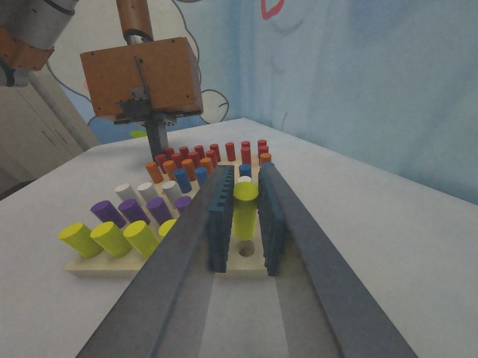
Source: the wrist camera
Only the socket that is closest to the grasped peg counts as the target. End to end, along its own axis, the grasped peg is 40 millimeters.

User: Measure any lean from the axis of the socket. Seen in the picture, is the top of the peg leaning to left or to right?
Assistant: right

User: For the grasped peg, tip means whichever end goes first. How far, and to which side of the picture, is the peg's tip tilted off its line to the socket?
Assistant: 5° to the left

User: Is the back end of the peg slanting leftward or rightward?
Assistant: It slants rightward.

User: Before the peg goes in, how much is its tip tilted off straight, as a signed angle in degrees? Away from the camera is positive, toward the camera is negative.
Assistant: +6°

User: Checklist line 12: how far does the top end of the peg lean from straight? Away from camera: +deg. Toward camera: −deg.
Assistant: -6°
